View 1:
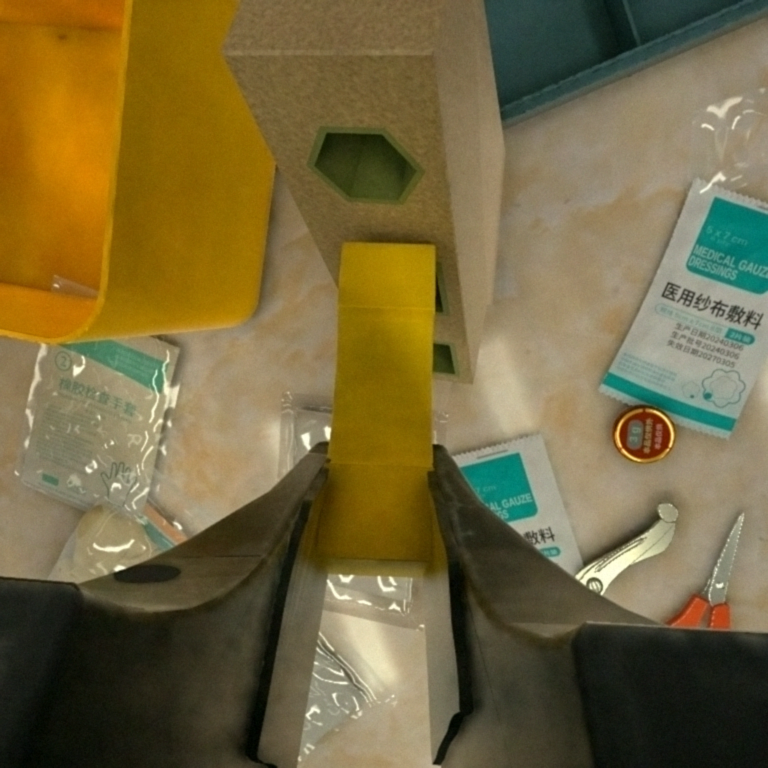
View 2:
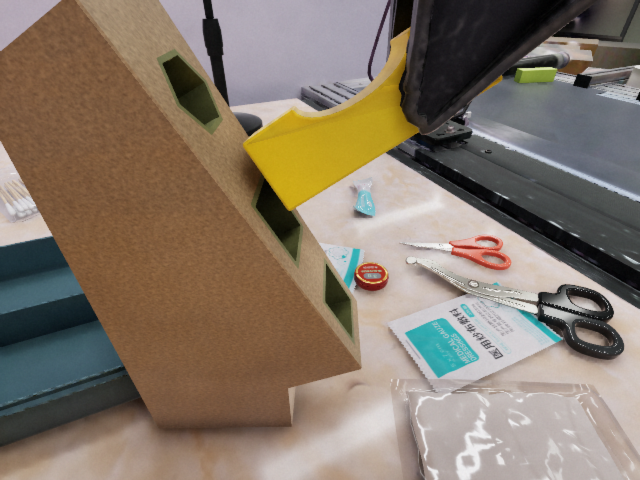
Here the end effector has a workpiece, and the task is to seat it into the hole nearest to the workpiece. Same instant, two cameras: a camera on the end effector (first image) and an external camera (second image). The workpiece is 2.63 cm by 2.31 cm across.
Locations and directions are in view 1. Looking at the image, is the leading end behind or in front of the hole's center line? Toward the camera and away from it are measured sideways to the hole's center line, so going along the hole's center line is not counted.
In front
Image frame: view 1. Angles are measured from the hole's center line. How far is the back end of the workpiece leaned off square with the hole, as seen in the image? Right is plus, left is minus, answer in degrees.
9°
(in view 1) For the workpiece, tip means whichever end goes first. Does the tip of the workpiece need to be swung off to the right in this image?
Yes.
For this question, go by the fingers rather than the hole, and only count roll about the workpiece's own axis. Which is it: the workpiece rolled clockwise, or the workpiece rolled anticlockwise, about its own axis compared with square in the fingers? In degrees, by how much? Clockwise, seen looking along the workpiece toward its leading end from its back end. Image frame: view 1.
0 deg
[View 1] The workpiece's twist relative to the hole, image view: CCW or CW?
CW
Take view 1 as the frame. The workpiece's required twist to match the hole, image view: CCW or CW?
CCW
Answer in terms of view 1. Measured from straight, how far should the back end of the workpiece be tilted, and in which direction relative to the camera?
6°, away from the camera
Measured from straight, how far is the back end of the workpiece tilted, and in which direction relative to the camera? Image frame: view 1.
6°, toward the camera
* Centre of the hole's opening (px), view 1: (400, 287)
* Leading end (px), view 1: (388, 272)
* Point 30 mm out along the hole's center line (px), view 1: (379, 379)
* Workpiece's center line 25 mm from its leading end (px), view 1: (384, 355)
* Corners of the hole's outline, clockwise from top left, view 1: (352, 258), (434, 265), (443, 312), (371, 305)
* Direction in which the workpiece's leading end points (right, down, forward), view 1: [0.04, -0.91, 0.42]
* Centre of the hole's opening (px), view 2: (280, 217)
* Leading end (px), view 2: (269, 171)
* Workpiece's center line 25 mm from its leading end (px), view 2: (330, 132)
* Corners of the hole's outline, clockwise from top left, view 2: (266, 173), (300, 225), (295, 262), (255, 206)
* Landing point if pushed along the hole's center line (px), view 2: (255, 178)
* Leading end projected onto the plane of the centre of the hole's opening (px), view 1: (393, 253)
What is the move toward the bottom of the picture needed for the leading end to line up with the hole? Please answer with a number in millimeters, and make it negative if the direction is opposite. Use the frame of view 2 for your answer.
16.5
